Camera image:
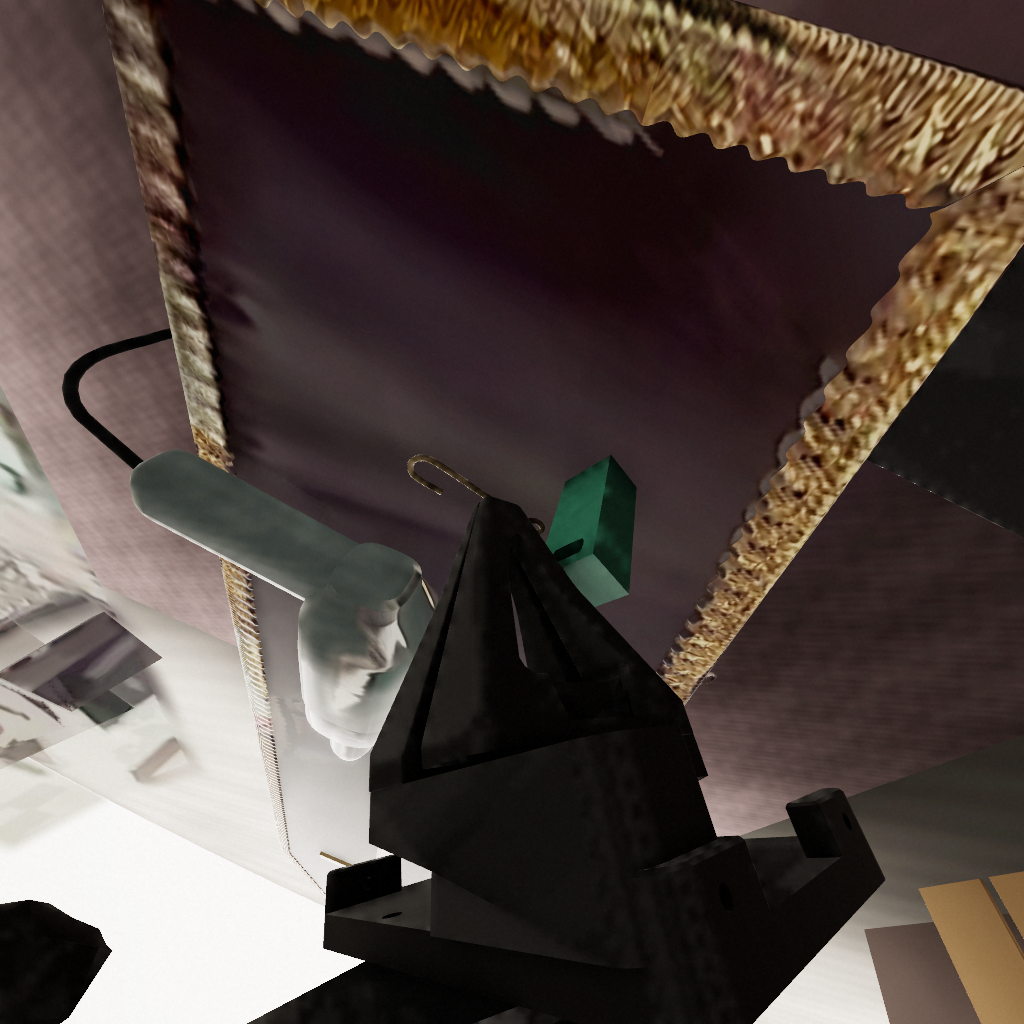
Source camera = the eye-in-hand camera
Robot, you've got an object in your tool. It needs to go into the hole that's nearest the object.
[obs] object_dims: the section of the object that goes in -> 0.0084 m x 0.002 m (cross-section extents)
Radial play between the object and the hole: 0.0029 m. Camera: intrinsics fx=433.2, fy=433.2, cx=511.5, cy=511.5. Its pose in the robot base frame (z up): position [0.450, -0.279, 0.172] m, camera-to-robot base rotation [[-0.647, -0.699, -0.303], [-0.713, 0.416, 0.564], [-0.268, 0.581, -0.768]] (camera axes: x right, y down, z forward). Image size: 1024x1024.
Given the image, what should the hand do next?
Tilt the object's back end 14° right and 4° away from the camera, pivoting on its leading end. Move the object 2.1 mm right. Then guide it straight in.

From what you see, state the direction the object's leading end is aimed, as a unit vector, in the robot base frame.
[-0.97, -0.17, -0.19]

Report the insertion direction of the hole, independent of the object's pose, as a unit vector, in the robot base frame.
[-1.00, 0.00, 0.00]

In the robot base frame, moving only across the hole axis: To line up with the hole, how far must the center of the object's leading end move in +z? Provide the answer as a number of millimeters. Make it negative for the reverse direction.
0.2

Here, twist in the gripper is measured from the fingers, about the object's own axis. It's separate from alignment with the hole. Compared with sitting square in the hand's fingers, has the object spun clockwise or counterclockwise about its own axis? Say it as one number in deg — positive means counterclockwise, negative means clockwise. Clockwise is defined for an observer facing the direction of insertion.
-1

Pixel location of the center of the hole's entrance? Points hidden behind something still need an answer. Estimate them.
x=567, y=551

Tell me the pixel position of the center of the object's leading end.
x=542, y=532

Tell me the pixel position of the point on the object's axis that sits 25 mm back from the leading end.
x=483, y=495

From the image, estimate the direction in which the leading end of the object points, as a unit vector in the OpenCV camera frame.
[0.80, 0.50, 0.35]

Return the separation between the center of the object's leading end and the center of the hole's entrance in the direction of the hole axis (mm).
10.5

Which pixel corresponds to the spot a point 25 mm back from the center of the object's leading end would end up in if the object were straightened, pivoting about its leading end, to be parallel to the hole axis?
x=494, y=480

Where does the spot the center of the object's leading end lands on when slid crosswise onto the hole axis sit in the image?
x=548, y=530
